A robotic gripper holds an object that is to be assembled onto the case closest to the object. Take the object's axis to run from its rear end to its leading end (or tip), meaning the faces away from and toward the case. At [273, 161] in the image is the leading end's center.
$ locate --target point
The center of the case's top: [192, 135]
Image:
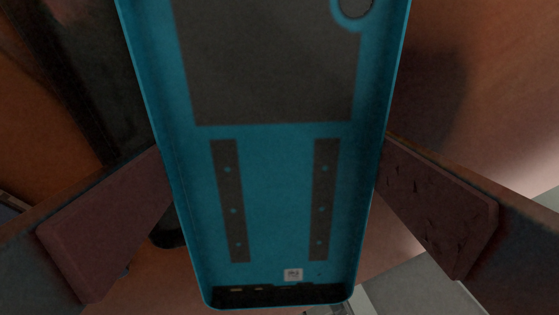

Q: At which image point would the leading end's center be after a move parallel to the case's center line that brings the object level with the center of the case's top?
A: [259, 127]
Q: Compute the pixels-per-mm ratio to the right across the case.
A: 2.3
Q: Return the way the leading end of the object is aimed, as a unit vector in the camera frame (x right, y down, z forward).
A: [-0.04, -0.42, 0.90]
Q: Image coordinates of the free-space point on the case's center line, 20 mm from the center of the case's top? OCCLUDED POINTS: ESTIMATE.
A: [190, 161]
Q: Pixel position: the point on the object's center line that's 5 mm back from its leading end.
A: [273, 167]
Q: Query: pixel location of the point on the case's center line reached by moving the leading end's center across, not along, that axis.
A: [188, 174]
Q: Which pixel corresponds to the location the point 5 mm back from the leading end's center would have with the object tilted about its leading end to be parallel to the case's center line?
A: [276, 169]
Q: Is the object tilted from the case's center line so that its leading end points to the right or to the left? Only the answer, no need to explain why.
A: Right
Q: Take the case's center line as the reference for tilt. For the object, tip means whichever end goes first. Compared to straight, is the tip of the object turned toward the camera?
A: No
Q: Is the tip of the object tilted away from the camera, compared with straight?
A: Yes
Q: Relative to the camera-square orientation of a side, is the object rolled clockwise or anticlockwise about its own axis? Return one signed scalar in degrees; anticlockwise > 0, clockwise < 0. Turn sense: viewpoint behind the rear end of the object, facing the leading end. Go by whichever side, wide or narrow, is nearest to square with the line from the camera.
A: 1
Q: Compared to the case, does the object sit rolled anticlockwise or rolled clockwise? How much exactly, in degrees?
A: 1 degree anticlockwise
